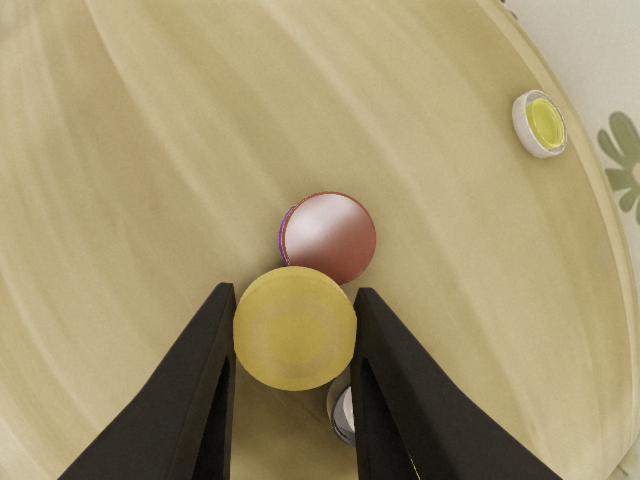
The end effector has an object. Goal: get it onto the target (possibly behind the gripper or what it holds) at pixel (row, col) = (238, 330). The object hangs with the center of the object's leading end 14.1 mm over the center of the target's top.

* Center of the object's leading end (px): (294, 322)
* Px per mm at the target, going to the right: 3.3
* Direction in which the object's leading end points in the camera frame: [-0.12, -0.11, 0.99]
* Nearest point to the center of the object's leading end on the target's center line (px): (339, 238)
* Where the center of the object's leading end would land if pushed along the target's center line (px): (292, 309)
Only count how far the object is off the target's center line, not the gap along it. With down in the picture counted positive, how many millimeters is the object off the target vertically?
21.2 mm
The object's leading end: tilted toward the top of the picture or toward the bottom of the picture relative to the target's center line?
Up
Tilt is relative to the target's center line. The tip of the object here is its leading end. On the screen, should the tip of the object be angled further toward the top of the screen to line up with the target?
No
